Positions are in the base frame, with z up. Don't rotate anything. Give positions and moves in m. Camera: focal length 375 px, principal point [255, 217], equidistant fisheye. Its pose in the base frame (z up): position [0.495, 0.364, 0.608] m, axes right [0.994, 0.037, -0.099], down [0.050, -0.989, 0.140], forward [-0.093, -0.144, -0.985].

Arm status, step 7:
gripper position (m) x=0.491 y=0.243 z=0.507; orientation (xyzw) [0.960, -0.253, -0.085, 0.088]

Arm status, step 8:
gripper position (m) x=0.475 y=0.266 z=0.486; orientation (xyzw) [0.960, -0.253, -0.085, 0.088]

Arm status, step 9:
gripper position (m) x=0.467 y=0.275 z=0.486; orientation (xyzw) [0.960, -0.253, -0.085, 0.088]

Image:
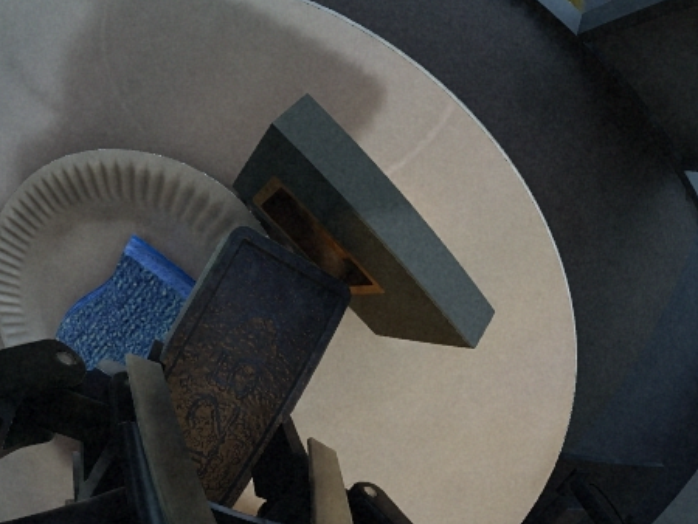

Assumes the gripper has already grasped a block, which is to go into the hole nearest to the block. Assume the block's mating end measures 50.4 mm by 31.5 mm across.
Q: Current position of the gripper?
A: x=0.467 y=0.275 z=0.486
